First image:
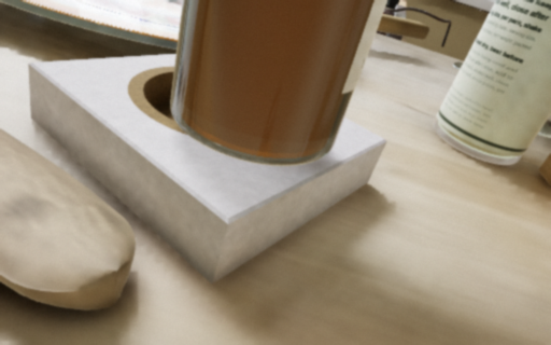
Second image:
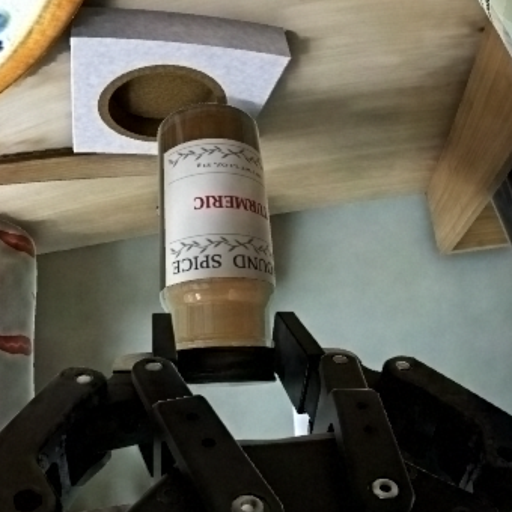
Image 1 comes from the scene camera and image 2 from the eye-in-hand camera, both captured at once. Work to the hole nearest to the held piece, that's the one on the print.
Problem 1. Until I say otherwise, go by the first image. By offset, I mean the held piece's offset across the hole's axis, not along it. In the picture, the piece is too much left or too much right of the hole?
Too much right
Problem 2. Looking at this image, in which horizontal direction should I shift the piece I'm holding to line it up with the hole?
To the left.
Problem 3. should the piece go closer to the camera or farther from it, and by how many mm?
farther from the camera, 21 mm
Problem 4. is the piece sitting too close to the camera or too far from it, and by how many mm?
too close to the camera, 21 mm
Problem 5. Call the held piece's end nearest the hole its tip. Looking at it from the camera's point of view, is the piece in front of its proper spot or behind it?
front
